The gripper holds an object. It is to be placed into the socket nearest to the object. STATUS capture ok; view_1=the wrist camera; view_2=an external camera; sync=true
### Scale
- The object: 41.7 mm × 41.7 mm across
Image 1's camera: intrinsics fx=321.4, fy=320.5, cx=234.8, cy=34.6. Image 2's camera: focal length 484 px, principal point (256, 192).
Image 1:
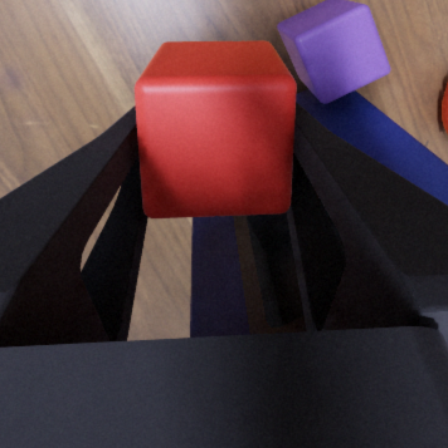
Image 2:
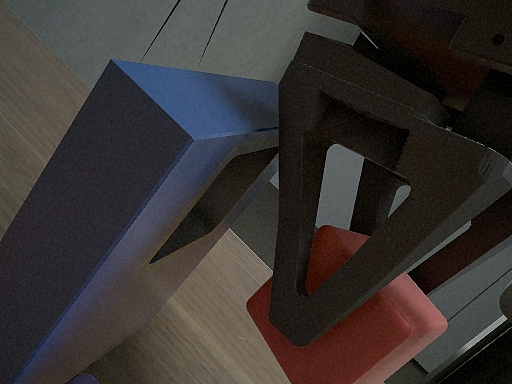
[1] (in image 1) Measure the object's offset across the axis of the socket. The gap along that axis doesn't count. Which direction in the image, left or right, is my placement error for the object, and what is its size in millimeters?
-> Left, 19 mm

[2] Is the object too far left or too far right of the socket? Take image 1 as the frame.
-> left

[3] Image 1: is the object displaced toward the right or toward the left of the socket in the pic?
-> toward the left

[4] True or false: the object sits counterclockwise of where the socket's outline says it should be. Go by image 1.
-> False.

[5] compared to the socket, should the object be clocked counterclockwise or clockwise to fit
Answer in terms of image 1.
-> counterclockwise

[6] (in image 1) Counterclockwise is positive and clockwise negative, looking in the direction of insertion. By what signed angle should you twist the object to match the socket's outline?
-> +3.6°

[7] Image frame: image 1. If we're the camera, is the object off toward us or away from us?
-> away from us

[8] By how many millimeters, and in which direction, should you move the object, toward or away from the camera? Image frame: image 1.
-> 6 mm toward the camera

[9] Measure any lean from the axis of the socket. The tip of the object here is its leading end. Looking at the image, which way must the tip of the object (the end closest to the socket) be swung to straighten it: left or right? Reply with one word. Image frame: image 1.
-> right

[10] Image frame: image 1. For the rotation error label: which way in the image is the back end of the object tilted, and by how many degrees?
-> Right, 24.3°

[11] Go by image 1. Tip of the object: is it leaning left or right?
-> Left.
